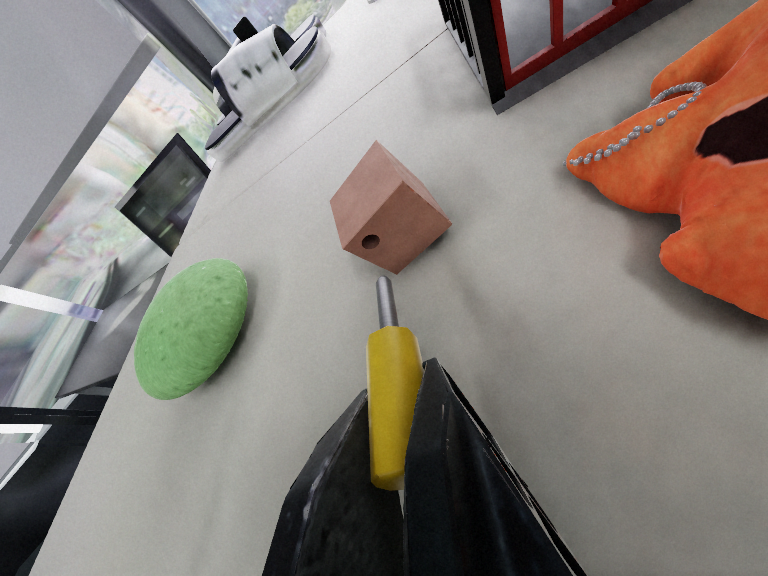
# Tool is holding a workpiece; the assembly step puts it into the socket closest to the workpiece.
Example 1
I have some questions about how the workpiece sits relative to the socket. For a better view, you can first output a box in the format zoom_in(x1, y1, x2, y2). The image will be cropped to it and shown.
zoom_in(320, 190, 480, 350)
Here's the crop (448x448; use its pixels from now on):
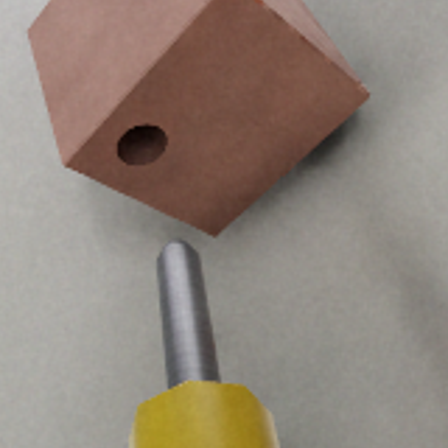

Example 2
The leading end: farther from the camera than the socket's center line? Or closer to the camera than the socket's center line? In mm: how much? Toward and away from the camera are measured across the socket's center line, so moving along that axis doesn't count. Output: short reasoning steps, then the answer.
Leading end at [176, 248], socket at [142, 145]
Gap along the axis ≈ 21.2 mm
Pushed straight in, it lands at [138, 147]
Its miss has a component of 0.1 px farther from the camera
Scale that way ≈ 4.95 px/mm
Offset = 0.1 / 4.95 = 0.0 mm
Final answer: 0.0 mm

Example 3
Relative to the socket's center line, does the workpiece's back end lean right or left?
Left

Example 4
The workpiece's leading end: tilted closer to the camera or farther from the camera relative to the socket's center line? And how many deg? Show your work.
If it were straight, the workpiece would be seen about 51° from end-on
It's seen about 40° from end-on
Its back end leans 51 - 40 = 11° closer to the camera, so its leading end points farther from the camera
Final answer: 11° farther
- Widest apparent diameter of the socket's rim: 52 px
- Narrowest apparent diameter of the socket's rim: 39 px
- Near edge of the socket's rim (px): [135, 126]
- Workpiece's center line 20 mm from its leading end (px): [191, 361]
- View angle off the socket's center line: 42°
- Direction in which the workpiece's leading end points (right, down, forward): [-0.08, -0.66, 0.74]
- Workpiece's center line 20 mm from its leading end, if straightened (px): [223, 373]
